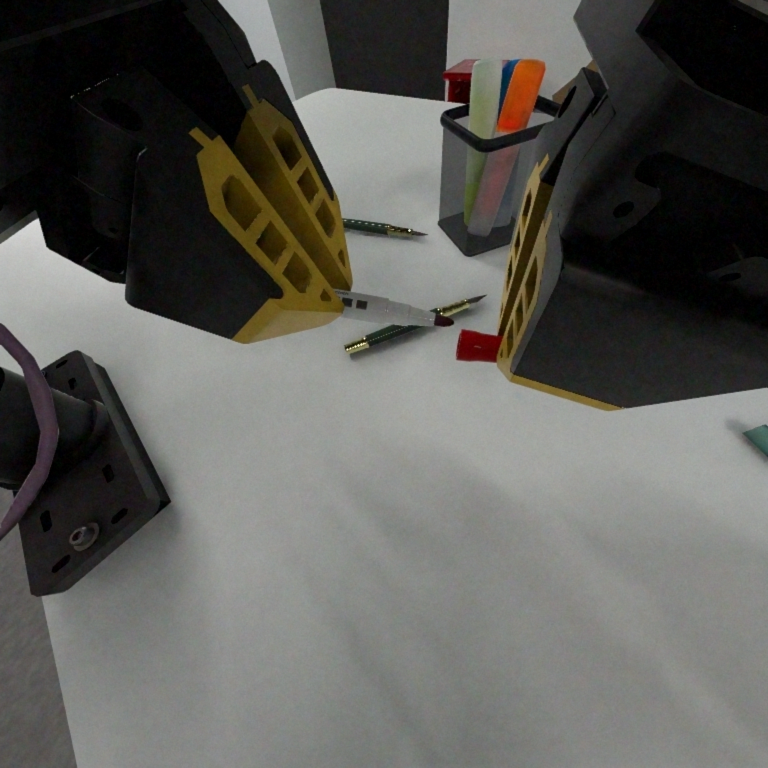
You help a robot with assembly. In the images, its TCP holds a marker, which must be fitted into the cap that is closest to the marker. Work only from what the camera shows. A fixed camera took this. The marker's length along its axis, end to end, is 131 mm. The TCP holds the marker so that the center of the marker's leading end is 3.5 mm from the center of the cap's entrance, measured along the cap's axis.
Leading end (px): (454,323)
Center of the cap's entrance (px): (458,344)
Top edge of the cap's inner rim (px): (460,332)
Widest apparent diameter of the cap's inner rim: 24 px
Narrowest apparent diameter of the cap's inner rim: 2 px
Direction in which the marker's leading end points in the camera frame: [0.98, 0.19, -0.07]
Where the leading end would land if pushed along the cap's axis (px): (462,324)
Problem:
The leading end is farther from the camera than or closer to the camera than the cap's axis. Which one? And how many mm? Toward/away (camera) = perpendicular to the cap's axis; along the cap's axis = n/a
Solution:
Can't tell exactly from this view: somewhere between 16 mm closer and 8 mm farther. I'd look again from closer, or from another side.
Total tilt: 6°
